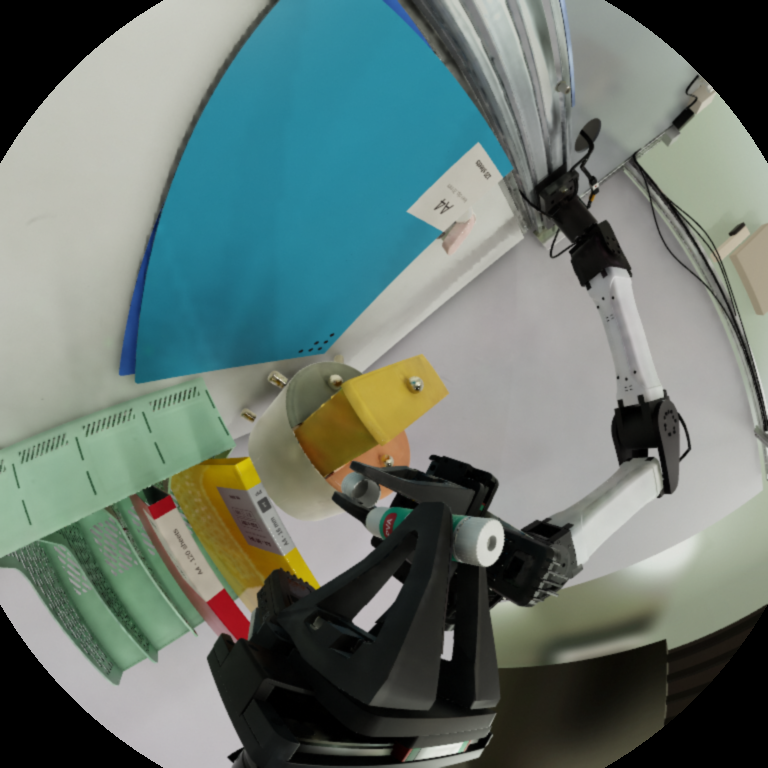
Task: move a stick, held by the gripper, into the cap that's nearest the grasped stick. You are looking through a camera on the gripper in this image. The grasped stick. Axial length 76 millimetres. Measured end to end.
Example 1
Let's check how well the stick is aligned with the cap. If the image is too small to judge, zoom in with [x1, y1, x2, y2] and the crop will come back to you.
[300, 450, 400, 550]
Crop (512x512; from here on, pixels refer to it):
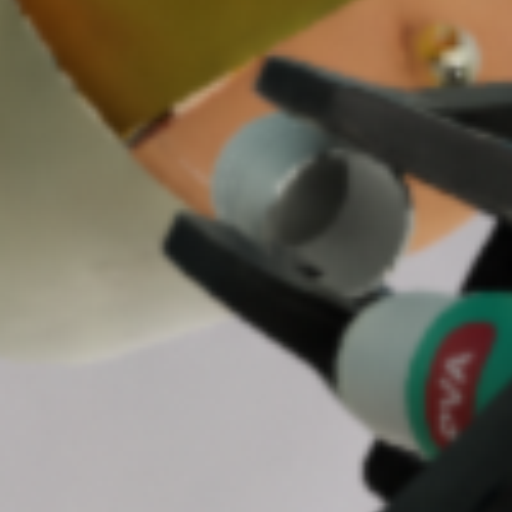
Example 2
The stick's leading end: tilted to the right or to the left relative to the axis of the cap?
Left
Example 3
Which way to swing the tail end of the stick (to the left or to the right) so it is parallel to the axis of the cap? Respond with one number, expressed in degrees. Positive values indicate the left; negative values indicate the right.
10.7
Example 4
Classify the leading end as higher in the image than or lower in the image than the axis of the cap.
Lower
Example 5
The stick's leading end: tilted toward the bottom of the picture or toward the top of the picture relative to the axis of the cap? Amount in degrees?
Down, 10.2 degrees
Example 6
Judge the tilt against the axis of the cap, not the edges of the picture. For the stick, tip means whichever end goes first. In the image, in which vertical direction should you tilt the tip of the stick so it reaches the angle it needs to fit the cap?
Up
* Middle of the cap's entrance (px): [339, 226]
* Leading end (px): [394, 362]
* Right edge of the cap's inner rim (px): [408, 217]
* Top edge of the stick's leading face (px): [386, 294]
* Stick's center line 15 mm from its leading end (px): [478, 383]
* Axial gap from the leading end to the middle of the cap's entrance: 19 mm
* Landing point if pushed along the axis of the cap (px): [330, 308]
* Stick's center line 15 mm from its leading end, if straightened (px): [455, 413]
